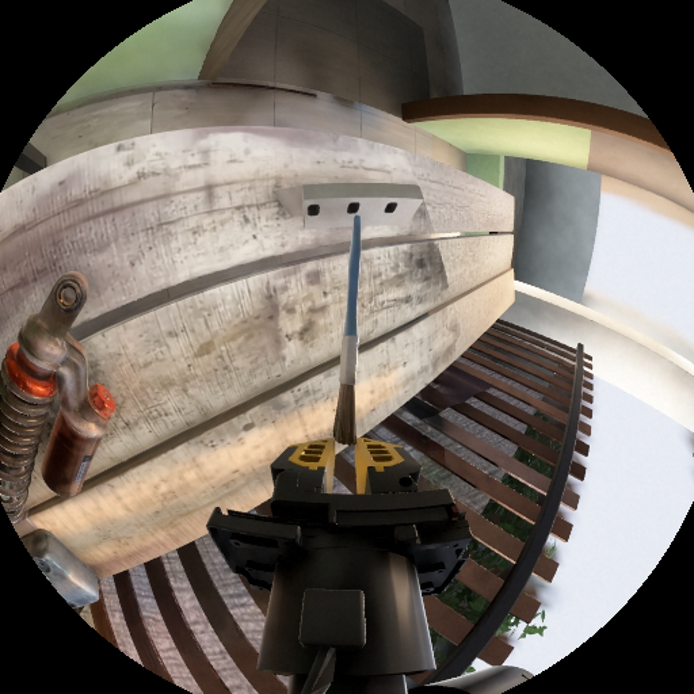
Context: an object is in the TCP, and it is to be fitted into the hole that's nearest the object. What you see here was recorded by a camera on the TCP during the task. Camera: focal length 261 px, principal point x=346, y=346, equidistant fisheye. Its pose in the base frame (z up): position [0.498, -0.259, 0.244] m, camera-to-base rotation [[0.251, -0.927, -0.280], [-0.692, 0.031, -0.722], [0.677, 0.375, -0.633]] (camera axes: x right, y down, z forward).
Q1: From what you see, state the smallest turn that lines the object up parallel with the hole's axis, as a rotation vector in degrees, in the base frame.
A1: [4, 9, 7]
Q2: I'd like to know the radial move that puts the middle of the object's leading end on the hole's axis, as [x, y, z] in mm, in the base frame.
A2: [-0.8, 1.2, -1.3]
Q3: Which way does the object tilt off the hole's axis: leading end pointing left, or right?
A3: right
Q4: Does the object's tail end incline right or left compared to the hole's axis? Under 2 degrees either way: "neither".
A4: left
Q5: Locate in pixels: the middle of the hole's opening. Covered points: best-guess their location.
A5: x=353, y=208
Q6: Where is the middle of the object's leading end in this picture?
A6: x=357, y=215
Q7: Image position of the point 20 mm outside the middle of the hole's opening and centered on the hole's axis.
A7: x=357, y=227
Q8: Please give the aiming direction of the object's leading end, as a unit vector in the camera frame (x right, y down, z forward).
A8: [0.06, -0.99, 0.10]
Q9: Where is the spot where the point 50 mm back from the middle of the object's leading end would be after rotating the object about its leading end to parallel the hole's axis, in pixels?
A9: x=368, y=268
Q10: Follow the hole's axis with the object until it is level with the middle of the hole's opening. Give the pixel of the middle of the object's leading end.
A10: x=355, y=207
